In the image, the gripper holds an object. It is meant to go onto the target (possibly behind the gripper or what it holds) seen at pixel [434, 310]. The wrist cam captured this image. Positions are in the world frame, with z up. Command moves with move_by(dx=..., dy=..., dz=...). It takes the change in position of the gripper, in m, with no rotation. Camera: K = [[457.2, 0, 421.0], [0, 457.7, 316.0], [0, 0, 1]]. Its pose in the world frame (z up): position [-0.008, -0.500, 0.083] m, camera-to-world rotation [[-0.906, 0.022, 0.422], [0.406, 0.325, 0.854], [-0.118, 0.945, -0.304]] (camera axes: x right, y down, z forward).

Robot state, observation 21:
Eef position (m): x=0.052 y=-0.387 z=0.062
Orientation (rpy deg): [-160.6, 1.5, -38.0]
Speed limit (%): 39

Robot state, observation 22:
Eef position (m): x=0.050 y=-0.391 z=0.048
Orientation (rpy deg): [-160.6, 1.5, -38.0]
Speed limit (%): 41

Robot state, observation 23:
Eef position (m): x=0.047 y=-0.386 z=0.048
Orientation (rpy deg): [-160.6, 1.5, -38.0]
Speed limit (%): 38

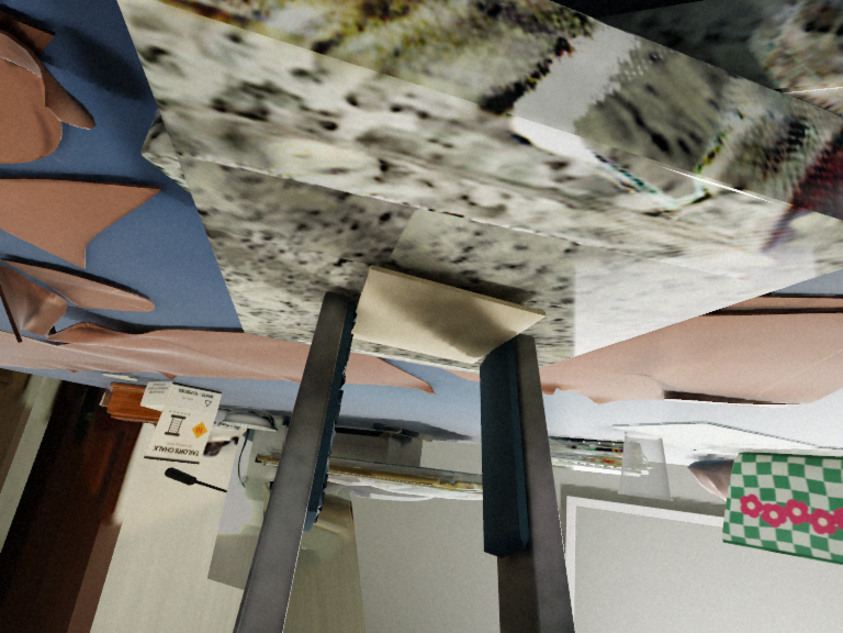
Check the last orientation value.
[-160.6, 1.5, -38.0]
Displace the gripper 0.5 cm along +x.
move_by(dx=0.005, dy=0.000, dz=0.000)
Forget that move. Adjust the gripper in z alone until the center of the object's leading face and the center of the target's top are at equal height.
move_by(dx=0.000, dy=0.000, dz=-0.002)
